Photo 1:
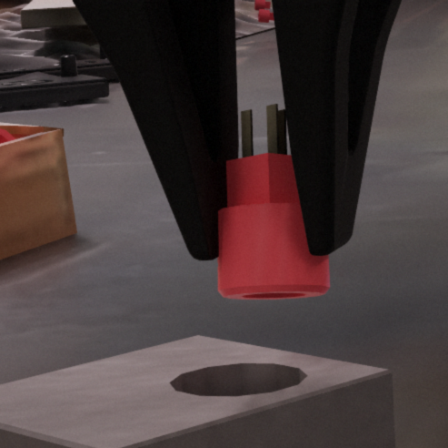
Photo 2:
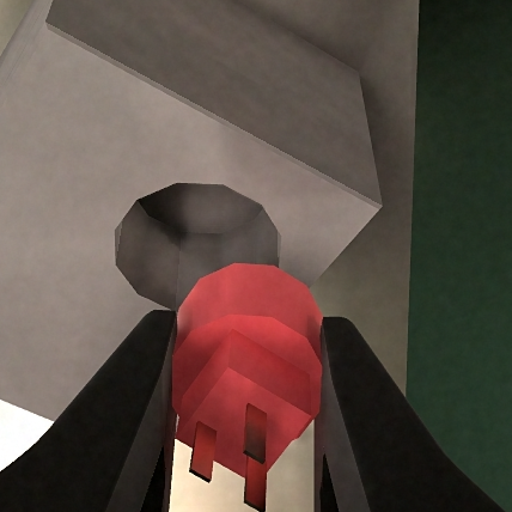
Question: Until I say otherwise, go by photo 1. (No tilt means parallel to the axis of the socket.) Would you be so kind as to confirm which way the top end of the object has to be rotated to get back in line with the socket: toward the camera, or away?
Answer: Toward

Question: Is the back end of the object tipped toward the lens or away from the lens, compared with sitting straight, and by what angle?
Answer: Away from the lens, 15°

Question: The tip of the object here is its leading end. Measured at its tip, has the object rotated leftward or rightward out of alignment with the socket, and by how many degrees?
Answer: Leftward, 2°

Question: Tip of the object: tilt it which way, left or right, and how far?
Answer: 2° to the right

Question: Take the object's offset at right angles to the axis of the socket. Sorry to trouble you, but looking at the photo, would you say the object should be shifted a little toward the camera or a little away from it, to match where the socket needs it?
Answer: away

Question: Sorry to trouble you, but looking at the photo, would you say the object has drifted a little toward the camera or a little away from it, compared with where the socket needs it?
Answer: toward

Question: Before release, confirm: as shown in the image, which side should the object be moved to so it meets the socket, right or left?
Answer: Left

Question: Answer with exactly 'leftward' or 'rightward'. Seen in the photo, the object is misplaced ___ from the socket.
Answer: rightward
